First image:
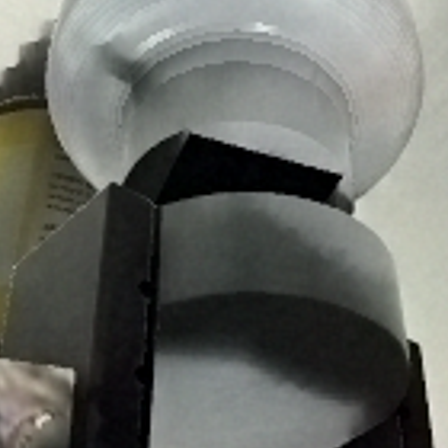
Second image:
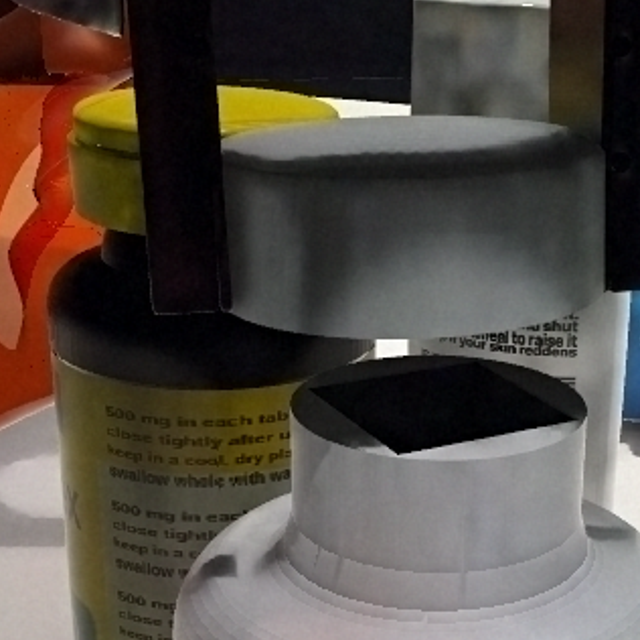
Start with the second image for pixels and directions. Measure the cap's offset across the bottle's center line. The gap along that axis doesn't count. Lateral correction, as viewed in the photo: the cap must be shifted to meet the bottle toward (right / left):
Right
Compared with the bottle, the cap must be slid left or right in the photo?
Right
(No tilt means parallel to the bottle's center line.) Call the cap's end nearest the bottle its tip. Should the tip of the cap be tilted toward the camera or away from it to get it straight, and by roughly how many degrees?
Away from the camera, 2°
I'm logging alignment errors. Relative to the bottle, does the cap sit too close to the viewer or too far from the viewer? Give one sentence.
It sits too far from the viewer.
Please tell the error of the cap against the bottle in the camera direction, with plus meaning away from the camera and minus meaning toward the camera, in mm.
+1.9 mm
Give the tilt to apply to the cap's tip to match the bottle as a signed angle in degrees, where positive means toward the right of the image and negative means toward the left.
-3°
